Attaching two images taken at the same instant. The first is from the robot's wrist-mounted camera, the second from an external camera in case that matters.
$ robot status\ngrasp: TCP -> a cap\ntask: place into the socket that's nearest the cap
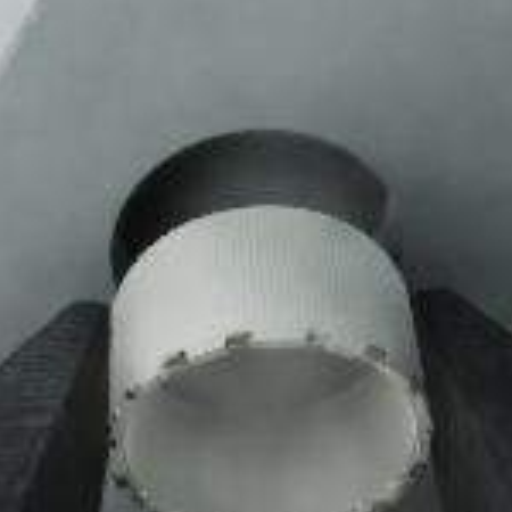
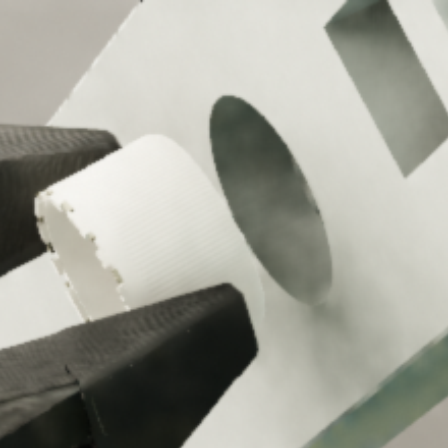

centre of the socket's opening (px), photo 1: (257, 254)
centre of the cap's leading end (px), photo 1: (259, 309)
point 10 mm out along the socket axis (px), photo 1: (264, 313)
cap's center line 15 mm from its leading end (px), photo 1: (269, 423)
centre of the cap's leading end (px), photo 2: (209, 227)
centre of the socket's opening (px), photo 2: (270, 200)
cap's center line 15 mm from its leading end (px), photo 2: (114, 281)
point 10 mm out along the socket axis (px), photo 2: (206, 230)
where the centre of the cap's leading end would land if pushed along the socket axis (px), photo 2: (268, 199)
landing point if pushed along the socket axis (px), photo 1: (253, 255)

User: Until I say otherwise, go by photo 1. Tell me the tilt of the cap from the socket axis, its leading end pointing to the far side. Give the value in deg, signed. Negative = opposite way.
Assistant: -7

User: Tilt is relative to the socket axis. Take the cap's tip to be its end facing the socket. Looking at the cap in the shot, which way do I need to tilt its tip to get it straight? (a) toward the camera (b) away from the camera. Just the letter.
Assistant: b

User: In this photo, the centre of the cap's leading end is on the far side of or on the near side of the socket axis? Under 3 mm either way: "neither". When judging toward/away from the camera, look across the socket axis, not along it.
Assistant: neither

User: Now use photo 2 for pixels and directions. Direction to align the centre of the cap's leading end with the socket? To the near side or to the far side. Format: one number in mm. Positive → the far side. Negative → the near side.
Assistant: -0.4

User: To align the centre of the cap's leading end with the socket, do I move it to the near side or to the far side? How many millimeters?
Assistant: near side, 0.4 mm
